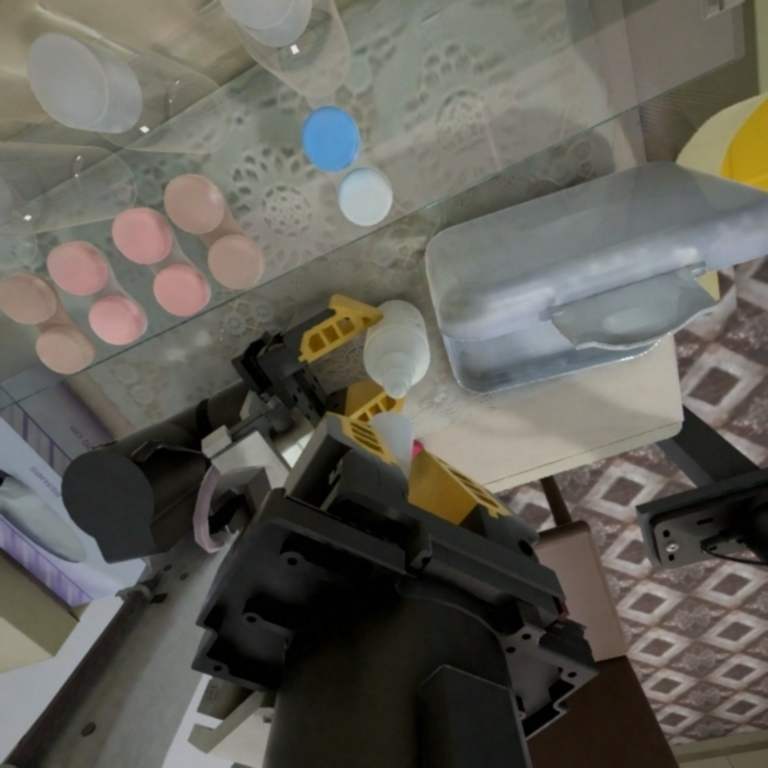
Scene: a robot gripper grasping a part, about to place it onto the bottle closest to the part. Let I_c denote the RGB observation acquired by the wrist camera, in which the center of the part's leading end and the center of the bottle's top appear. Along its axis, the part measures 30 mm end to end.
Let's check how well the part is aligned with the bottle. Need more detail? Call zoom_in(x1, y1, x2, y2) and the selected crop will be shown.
zoom_in(330, 360, 440, 470)
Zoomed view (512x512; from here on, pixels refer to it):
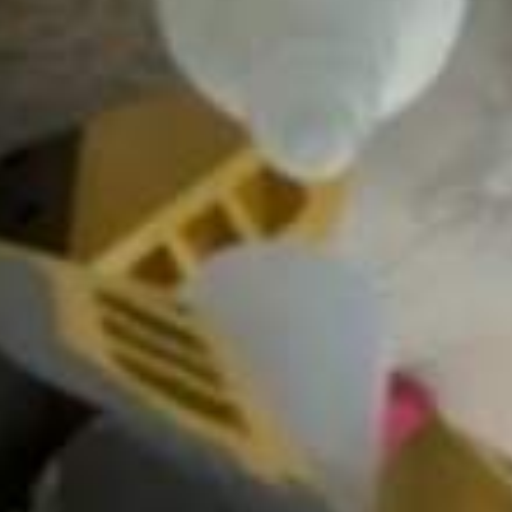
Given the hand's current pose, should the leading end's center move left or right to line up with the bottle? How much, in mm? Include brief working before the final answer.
Leading end at (280, 331), bottle at (310, 158)
Gap along the axis ≈ 30.1 mm
Pushed straight on, it lands at (282, 193)
Its miss has a component of 28.0 px left
Scale that way ≈ 8.29 px/mm
Offset = 28.0 / 8.29 = 3.4 mm
=> right, 3.4 mm
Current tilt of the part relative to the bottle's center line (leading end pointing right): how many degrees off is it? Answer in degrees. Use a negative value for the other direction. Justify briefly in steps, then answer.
Leading end at (280, 331)
10 mm back along its center line: (276, 390)
If it were straight, that would be at (279, 385)
The difference has a component of 3.6 px left
At about 9.67 px/mm, that's 3.6 / 9.67 = 0.4 mm
Its tail end leans asin(0.4 / 10) = 2° that way, so its leading end points right
=> 2
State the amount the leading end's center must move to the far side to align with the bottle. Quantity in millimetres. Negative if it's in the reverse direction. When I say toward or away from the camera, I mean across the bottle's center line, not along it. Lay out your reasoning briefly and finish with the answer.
Leading end at (280, 331), bottle at (310, 158)
Gap along the axis ≈ 30.1 mm
Pushed straight on, it lands at (282, 193)
Its miss has a component of 34.9 px to the far side
Scale that way ≈ 7.25 px/mm
Offset = 34.9 / 7.25 = 4.8 mm
=> -4.8
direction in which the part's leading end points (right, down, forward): [0.06, -0.52, 0.85]
